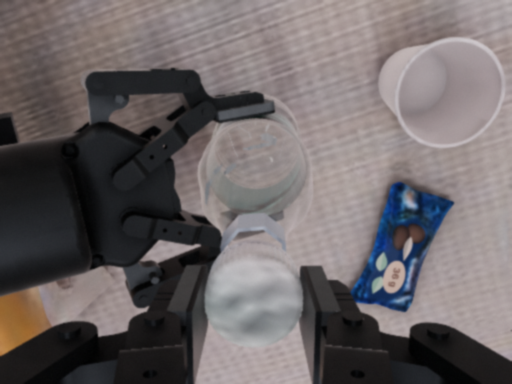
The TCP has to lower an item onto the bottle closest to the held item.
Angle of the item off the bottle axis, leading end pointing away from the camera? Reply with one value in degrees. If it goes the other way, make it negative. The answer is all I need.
8.3

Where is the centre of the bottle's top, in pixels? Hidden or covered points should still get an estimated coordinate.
(253, 257)

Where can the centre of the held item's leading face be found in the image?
(253, 282)

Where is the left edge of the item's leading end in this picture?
(208, 281)

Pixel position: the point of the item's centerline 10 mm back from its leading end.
(253, 294)

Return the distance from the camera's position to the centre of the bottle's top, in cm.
17.8 cm

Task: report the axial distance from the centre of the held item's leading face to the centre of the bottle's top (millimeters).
15.0

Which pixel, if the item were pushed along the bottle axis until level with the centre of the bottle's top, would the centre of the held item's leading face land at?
(254, 262)

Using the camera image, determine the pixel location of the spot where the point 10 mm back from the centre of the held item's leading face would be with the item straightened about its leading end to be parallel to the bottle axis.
(253, 298)

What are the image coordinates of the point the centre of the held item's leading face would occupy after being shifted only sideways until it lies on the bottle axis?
(253, 277)
